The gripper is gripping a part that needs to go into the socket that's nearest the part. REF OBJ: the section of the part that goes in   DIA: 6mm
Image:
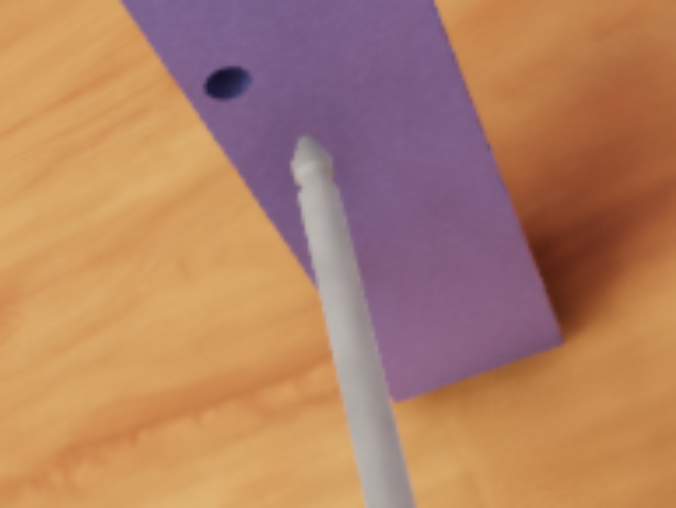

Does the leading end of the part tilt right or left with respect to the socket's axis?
right
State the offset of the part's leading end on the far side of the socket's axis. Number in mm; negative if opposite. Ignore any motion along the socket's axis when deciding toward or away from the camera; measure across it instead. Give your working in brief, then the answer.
Leading end at [306, 139], socket at [227, 83]
Gap along the axis ≈ 10.0 mm
Pushed straight in, it lands at [291, 91]
Its miss has a component of 25.3 px away from the camera
Scale that way ≈ 4.1 px/mm
Offset = 25.3 / 4.1 = 6.2 mm
Answer: 6.2
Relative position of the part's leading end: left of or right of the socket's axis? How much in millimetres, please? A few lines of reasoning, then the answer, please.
Leading end at [306, 139], socket at [227, 83]
Gap along the axis ≈ 10.0 mm
Pushed straight in, it lands at [291, 91]
Its miss has a component of 59.3 px right
Scale that way ≈ 6.38 px/mm
Offset = 59.3 / 6.38 = 9.3 mm
Answer: right, 9.3 mm
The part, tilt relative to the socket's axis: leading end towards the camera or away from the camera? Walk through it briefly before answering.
Leading end at [306, 139]
50 mm back along its center line: [368, 409]
If it were straight, that would be at [392, 427]
The difference has a component of 20.6 px towards the camera
At about 3.32 px/mm, that's 20.6 / 3.32 = 6.2 mm
Its back end leans asin(6.2 / 50) = 7° that way, so its leading end points away from the camera
Answer: away
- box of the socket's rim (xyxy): [204, 67, 251, 99]
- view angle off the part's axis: 46°
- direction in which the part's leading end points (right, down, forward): [-0.11, -0.72, 0.68]
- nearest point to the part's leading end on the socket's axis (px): [240, 132]
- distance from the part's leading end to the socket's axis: 11.2 mm
